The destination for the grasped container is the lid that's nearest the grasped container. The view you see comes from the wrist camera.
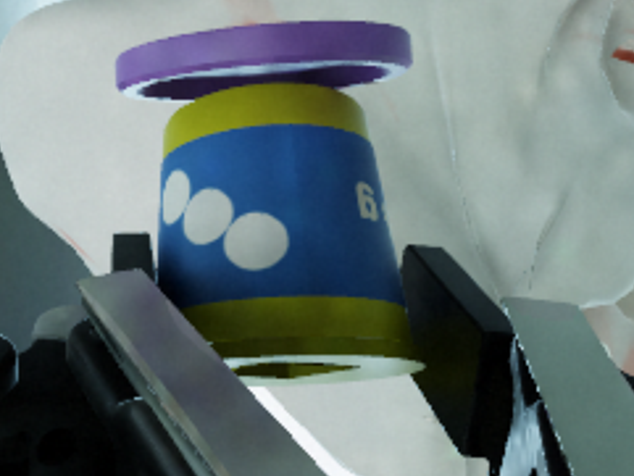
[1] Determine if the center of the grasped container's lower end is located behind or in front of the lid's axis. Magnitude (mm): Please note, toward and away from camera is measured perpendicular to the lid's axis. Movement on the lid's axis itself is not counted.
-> Hard to tell from this view: probably between 7 mm behind and 24 mm behind. I'd look again from closer, or from another side.
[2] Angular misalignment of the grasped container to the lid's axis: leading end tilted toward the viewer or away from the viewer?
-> away
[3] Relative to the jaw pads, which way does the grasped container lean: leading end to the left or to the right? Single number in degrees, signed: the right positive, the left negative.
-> -2
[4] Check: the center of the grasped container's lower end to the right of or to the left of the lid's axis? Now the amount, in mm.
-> 0 mm
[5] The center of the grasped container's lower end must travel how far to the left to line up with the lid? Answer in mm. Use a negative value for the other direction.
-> 0
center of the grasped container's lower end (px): [262, 122]
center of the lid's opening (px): [259, 83]
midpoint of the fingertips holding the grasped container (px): [268, 280]
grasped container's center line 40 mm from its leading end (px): [277, 332]
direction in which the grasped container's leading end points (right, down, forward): [-0.01, -0.94, 0.33]
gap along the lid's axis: 6 mm
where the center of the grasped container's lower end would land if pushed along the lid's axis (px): [260, 91]
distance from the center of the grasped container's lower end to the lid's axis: 13 mm
